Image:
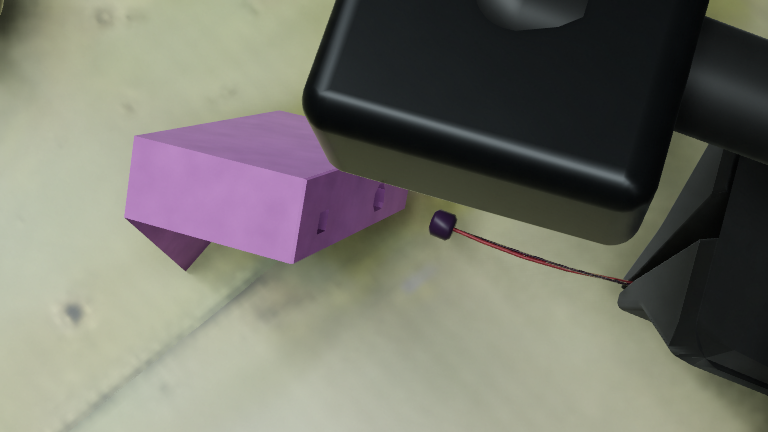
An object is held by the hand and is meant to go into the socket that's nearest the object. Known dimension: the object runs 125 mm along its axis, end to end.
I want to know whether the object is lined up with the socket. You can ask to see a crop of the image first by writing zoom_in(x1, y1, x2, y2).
zoom_in(360, 120, 580, 340)
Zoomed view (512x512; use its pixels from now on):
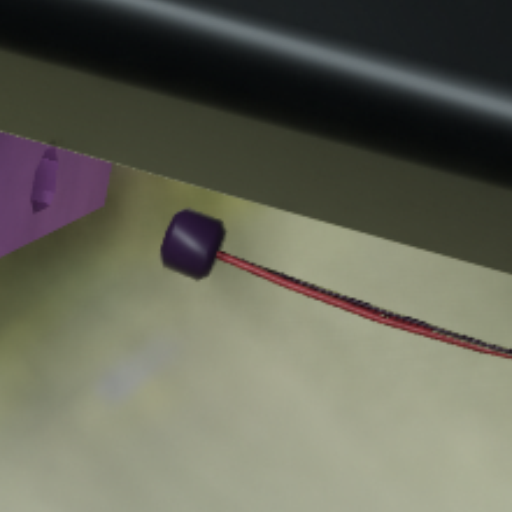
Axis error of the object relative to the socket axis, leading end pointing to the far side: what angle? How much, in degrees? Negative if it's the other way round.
-9
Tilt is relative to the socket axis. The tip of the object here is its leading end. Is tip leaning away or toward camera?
toward
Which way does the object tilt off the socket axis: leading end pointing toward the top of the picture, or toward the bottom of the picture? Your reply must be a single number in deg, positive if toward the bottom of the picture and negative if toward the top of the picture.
-6
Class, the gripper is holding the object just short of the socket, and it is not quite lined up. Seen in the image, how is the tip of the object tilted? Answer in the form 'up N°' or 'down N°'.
up 6°
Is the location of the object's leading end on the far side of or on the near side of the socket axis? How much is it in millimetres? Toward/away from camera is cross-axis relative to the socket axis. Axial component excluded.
Near side, 1.4 mm
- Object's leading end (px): (166, 235)
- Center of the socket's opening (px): (45, 179)
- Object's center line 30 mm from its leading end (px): (459, 342)
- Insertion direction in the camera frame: [-0.93, -0.24, 0.29]
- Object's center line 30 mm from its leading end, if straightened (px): (465, 312)
